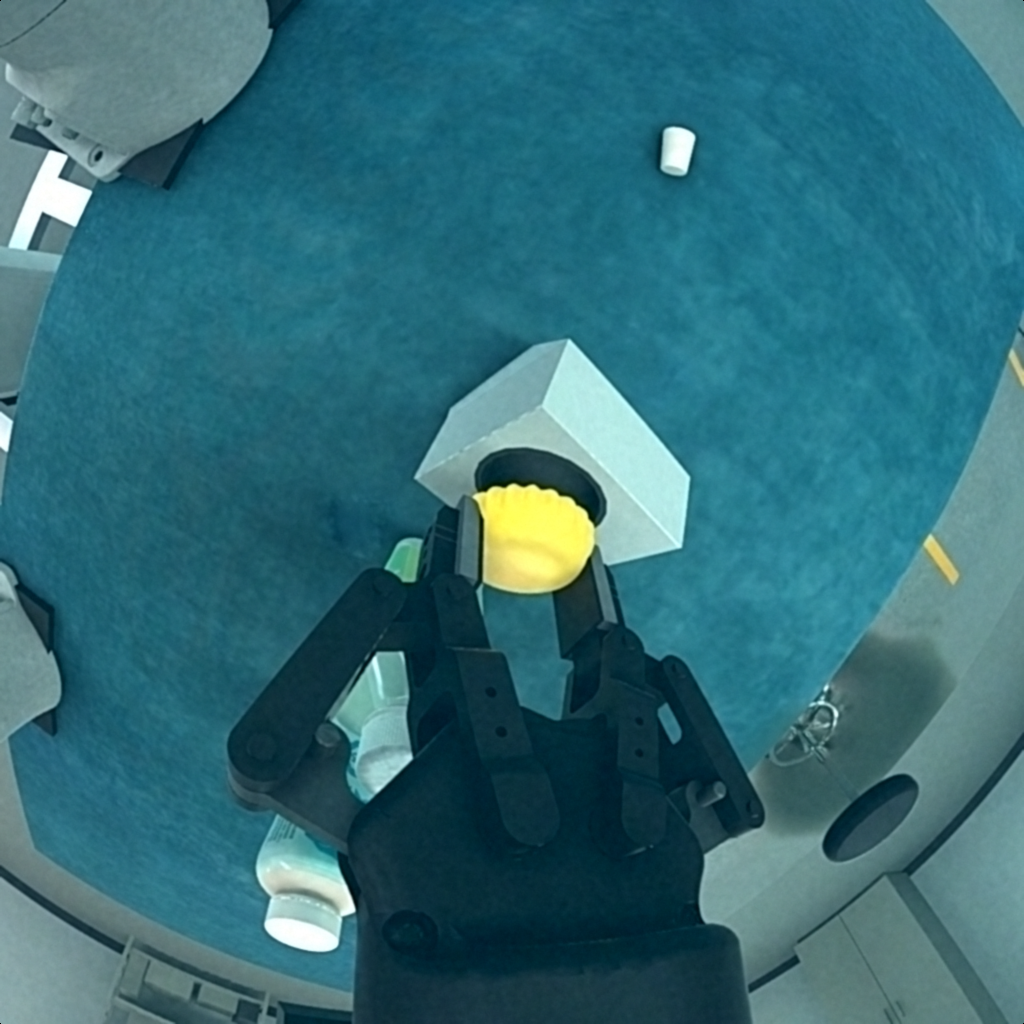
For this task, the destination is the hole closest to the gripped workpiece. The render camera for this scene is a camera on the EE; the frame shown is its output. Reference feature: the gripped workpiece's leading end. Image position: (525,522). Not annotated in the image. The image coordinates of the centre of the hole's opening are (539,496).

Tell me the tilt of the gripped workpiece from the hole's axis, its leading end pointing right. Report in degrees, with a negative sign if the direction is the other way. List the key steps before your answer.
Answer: Leading end at (525,522)
20 mm back along its center line: (519,573)
If it were straight, that would be at (508,571)
The difference has a component of 11.5 px right
At about 3.12 px/mm, that's 11.5 / 3.12 = 3.7 mm
Its back end leans asin(3.7 / 20) = 11° that way, so its leading end points left
So: -11

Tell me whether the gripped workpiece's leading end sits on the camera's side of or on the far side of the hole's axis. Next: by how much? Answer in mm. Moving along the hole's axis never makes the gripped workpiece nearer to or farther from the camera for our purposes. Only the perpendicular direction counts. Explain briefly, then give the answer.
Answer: Leading end at (525,522), hole at (539,496)
Gap along the axis ≈ 20.4 mm
Pushed straight in, it lands at (541,478)
Its miss has a component of 18.1 px towards the camera
Scale that way ≈ 1.61 px/mm
Offset = 18.1 / 1.61 = 11.2 mm
So: camera's side, 11.2 mm

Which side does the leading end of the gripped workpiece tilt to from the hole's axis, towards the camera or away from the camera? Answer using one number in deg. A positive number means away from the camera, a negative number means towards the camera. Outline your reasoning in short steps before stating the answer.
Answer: Leading end at (525,522)
20 mm back along its center line: (519,573)
If it were straight, that would be at (508,571)
The difference has a component of 1.1 px towards the camera
At about 1.41 px/mm, that's 1.1 / 1.41 = 0.8 mm
Its back end leans asin(0.8 / 20) = 2° that way, so its leading end points away from the camera
So: 2
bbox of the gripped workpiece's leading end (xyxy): [461, 481, 590, 556]
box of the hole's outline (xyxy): [480, 452, 599, 533]
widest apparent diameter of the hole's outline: 123 px
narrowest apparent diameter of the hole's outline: 74 px
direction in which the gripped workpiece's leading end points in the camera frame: [0.11, -0.81, 0.58]
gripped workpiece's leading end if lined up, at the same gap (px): (523,539)
